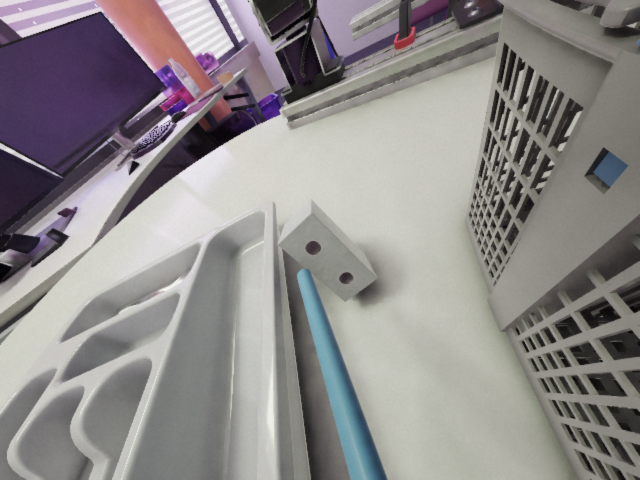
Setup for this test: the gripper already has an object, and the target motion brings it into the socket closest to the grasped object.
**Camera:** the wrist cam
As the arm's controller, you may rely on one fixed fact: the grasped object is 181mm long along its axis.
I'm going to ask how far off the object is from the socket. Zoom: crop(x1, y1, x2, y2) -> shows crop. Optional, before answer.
crop(260, 220, 360, 320)
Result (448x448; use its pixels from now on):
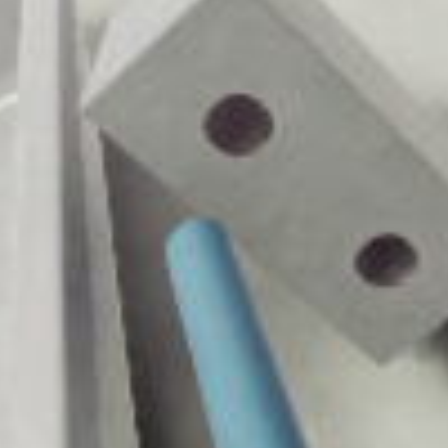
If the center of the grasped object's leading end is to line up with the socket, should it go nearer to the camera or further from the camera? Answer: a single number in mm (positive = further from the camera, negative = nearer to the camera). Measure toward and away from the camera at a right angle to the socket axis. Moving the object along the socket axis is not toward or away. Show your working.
Leading end at x=196, y=242, socket at x=238, y=126
Gap along the axis ≈ 15.0 mm
Pushed straight in, it lands at x=200, y=179
Its miss has a component of 54.4 px further from the camera
Scale that way ≈ 6.61 px/mm
Offset = 54.4 / 6.61 = 8.2 mm
So: -8.2
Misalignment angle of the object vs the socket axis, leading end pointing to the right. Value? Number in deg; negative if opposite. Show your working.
Leading end at x=196, y=242
30 mm back along its center line: x=254, y=424
If it were straight, that would be at x=185, y=433
The difference has a component of 69.5 px to the right
At about 11.24 px/mm, that's 69.5 / 11.24 = 6.2 mm
Its rear end leans asin(6.2 / 30) = 12° that way, so its leading end points to the left
So: -12
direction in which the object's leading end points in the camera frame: [-0.25, -0.39, 0.89]
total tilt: 12°
